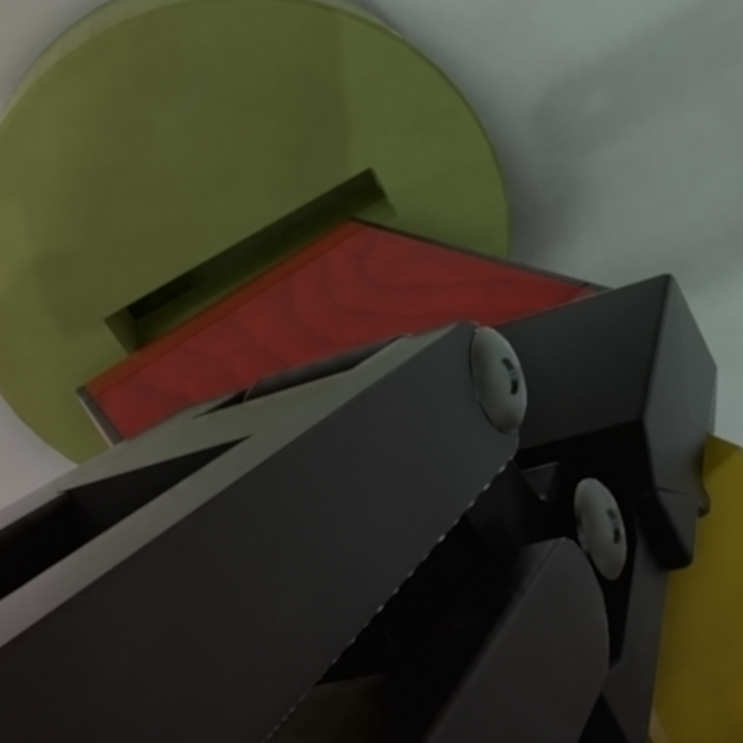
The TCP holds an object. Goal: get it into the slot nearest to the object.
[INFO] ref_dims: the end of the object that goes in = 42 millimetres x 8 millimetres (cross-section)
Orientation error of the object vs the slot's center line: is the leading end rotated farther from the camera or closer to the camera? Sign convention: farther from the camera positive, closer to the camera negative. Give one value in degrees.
9.1

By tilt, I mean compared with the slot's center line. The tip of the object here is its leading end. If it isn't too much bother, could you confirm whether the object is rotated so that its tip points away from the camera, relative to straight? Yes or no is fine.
Yes

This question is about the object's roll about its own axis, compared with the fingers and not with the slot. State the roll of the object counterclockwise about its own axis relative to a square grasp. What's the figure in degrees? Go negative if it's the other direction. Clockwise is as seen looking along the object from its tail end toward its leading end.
-1.8

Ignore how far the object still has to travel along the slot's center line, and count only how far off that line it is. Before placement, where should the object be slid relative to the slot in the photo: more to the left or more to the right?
It should be slid more to the right.

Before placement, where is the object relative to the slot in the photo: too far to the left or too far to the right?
It's too far to the left.

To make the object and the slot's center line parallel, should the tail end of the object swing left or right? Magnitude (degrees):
left, 14.1°

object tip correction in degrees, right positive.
14.1

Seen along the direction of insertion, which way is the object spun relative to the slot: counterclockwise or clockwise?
It's spun clockwise.

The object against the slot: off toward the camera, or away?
away

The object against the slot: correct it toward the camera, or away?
toward the camera
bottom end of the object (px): [234, 321]
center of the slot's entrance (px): [254, 265]
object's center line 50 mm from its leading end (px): [388, 420]
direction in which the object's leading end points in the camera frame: [-0.49, -0.07, 0.87]
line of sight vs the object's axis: 20.0°
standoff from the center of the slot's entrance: 12.1 mm
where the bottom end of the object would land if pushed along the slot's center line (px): [226, 287]
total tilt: 16.8°
